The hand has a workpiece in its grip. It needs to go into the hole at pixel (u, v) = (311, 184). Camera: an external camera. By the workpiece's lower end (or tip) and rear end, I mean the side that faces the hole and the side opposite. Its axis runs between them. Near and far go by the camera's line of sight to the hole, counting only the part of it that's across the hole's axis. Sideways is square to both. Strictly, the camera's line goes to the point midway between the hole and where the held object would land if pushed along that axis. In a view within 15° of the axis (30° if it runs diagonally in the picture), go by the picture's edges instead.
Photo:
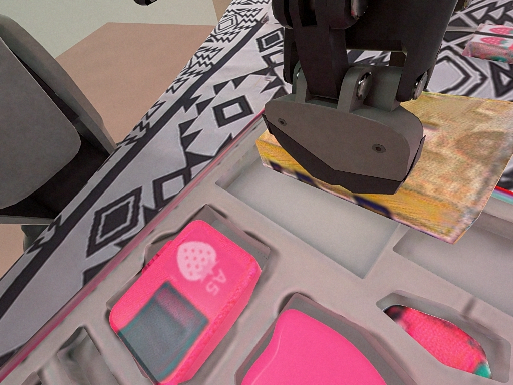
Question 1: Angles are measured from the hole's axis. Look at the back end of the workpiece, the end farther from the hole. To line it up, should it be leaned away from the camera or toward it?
Toward it

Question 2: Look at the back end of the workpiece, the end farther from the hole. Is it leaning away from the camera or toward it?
Away

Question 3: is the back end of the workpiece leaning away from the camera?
yes

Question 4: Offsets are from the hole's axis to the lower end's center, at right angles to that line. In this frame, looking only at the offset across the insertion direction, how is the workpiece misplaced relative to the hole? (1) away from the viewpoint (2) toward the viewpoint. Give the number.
1

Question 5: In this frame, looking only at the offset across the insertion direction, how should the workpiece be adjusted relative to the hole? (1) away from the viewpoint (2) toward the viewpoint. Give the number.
2

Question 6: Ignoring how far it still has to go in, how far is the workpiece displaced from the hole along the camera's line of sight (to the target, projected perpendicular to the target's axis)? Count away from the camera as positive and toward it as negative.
+15 mm

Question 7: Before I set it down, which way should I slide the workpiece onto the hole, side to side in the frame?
Left

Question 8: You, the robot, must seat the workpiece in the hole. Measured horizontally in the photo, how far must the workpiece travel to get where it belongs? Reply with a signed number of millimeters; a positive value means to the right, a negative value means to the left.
-34 mm

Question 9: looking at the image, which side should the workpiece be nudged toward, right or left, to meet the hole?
left

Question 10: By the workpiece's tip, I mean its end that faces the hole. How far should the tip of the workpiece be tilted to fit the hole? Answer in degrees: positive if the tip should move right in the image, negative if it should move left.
-8°

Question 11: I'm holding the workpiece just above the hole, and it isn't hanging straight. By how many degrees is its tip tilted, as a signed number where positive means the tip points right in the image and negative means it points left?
8°
